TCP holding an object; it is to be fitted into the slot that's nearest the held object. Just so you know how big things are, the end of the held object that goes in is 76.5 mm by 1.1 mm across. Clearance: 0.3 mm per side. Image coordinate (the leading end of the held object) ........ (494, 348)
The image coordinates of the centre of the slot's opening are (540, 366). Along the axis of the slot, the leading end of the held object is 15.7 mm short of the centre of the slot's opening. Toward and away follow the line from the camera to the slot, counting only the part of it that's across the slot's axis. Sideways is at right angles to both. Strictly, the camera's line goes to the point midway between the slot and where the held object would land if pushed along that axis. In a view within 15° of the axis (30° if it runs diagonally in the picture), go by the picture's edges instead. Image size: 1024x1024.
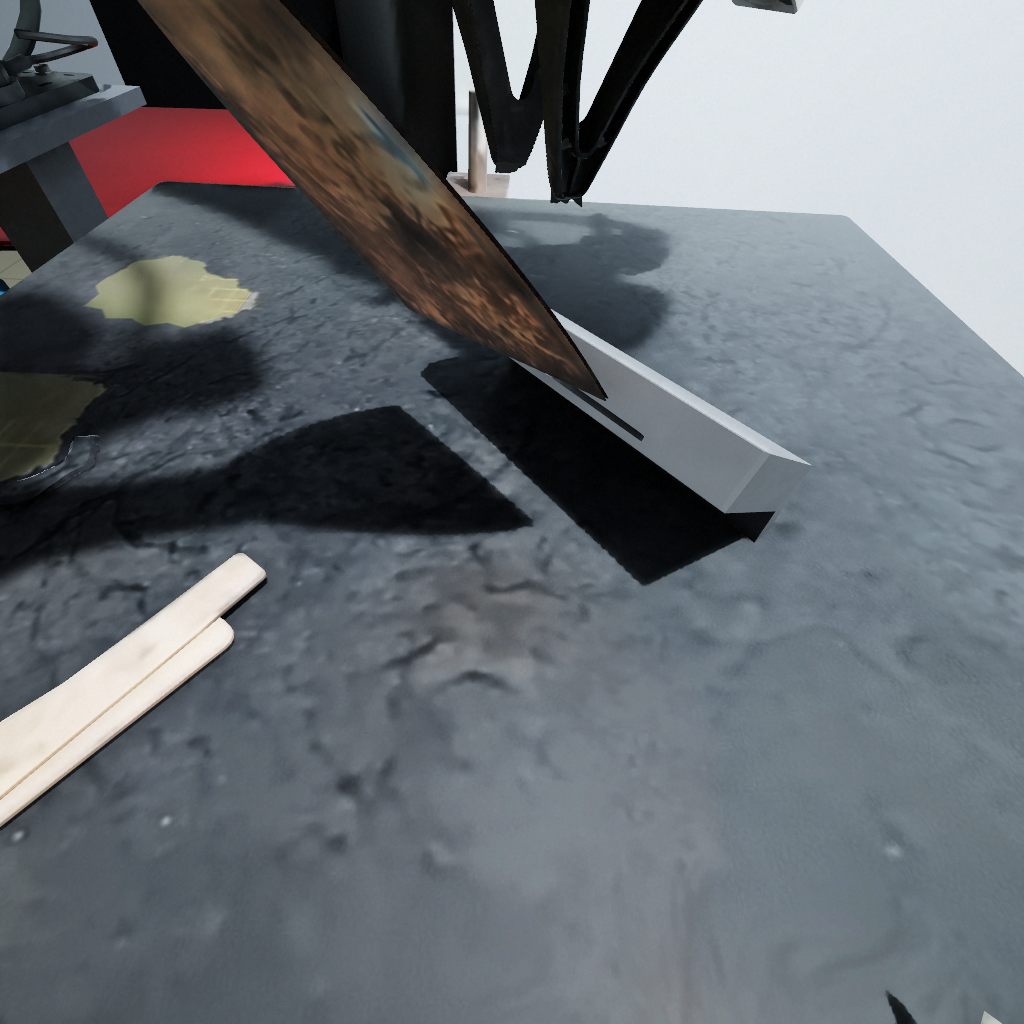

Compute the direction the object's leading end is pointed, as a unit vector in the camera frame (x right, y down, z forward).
[0.47, 0.31, 0.83]
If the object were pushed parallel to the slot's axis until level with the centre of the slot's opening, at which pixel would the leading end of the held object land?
(532, 361)
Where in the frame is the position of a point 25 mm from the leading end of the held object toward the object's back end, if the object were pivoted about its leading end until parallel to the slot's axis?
(416, 322)
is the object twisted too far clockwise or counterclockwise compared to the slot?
counterclockwise
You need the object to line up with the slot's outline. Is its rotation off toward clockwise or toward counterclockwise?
It's off toward counterclockwise.
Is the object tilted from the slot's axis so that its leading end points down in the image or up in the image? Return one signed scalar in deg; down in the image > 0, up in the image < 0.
21.7
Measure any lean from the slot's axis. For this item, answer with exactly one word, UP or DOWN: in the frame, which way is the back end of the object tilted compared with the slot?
UP
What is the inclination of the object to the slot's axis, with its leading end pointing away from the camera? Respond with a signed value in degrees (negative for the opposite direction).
2.3
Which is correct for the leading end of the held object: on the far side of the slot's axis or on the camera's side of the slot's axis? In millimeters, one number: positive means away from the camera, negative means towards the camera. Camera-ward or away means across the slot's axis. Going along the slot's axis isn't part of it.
3
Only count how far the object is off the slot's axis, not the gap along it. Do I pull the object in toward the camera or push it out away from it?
Pull it in toward the camera, 3 mm.
